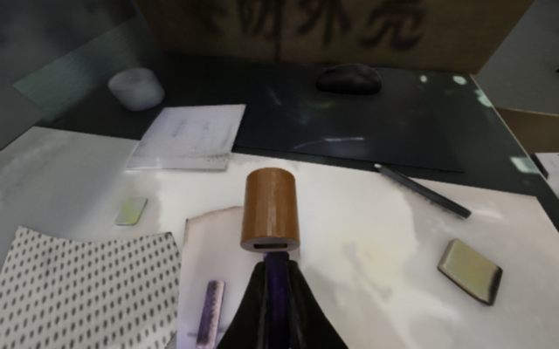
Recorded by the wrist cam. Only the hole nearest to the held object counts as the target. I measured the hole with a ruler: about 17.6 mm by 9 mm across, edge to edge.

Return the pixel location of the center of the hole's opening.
(270, 246)
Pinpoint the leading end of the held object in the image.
(276, 251)
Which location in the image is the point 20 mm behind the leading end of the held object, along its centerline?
(277, 297)
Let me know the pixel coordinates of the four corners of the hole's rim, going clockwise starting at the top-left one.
(252, 244), (287, 243), (286, 248), (254, 248)
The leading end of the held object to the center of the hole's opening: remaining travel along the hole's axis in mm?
3.6 mm
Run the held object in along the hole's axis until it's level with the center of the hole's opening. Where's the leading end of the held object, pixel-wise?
(275, 244)
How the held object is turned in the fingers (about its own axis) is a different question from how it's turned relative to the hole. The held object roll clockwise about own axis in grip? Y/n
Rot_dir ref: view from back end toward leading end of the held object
yes
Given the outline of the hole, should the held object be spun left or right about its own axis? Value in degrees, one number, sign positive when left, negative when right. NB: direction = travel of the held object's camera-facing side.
7
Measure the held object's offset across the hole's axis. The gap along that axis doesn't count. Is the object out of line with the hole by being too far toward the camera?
Yes
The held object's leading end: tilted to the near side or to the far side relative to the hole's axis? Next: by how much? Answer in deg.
near side, 16°
